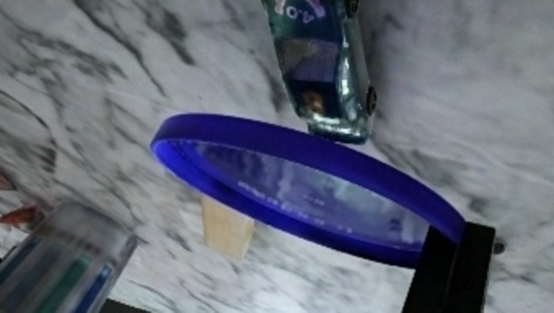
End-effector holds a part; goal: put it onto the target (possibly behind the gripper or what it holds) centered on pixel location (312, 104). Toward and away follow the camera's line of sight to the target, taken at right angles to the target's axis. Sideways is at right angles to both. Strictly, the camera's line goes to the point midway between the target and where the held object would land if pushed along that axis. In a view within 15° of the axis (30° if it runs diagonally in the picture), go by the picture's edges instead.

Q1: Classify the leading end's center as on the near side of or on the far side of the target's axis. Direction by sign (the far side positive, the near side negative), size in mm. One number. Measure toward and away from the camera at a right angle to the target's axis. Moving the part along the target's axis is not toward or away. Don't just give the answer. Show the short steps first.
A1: Leading end at (315, 189), target at (312, 104)
Gap along the axis ≈ 24.6 mm
Pushed straight on, it lands at (344, 124)
Its miss has a component of 4.0 px to the far side
Scale that way ≈ 1.91 px/mm
Offset = 4.0 / 1.91 = 2.1 mm
Final answer: 2.1

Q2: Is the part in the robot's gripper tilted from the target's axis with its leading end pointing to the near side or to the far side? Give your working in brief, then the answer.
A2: If it were straight, the part would be seen about 62° from end-on
It's seen about 76° from end-on
Its rear end leans 76 - 62 = 14° to the far side, so its leading end points to the near side
Final answer: Near side

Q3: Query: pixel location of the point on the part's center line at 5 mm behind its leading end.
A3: (308, 206)
